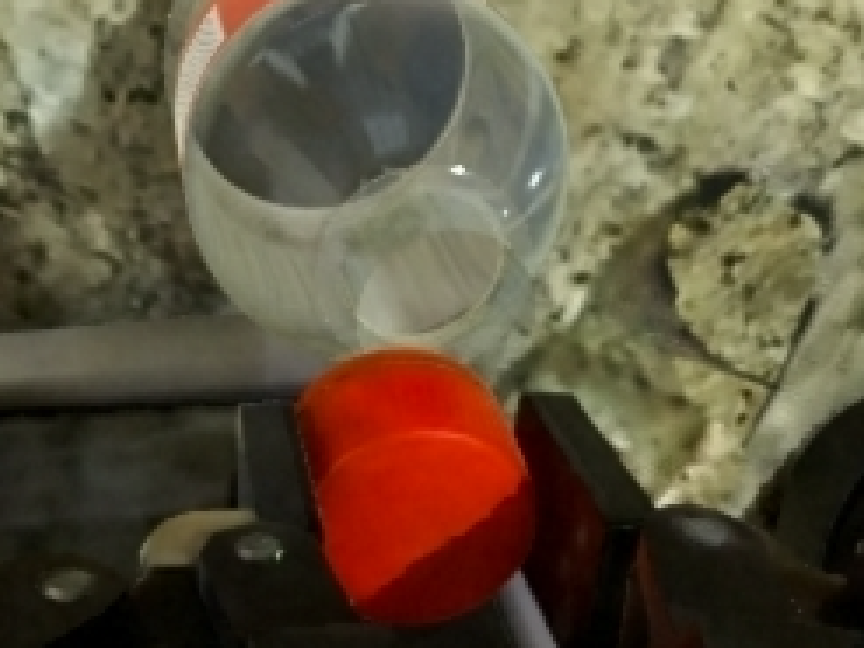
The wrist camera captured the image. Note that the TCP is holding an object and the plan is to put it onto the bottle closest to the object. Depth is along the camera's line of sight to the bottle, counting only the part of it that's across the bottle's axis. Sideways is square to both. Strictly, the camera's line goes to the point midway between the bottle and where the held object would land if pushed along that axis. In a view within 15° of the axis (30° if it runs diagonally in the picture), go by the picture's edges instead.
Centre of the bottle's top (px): (425, 274)
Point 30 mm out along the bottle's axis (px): (467, 356)
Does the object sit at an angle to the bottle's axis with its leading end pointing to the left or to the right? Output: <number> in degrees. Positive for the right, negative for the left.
0.7
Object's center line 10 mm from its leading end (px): (405, 490)
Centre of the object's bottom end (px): (392, 450)
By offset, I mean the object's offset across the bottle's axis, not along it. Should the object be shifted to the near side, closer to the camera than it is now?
Yes
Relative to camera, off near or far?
Far
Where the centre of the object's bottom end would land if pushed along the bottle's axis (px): (356, 344)
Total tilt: 1.9°
